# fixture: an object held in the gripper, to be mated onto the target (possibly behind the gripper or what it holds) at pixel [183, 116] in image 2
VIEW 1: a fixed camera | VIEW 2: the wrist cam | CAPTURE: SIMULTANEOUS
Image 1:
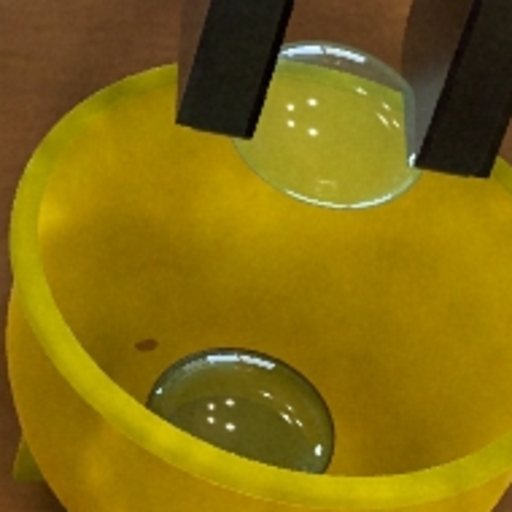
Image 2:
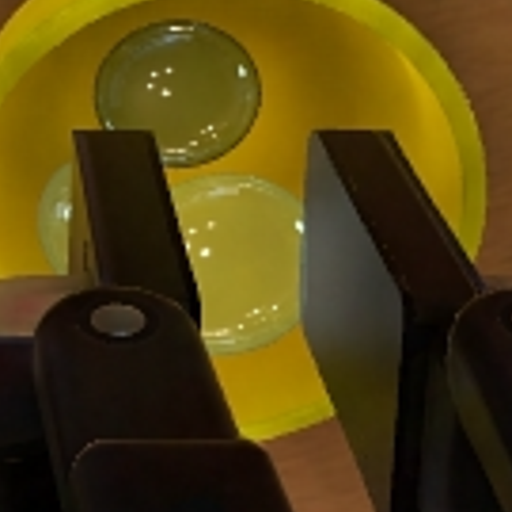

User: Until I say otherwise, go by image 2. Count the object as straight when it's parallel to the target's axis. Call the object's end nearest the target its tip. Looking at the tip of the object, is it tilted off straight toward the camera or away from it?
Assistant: Toward
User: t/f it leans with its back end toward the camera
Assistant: false
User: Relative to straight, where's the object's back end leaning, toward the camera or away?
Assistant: It's leaning away from the camera.
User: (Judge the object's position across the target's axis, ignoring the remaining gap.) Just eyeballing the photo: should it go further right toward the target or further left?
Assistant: It should go further right.
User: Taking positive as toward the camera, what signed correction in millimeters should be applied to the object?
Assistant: -2.0 mm
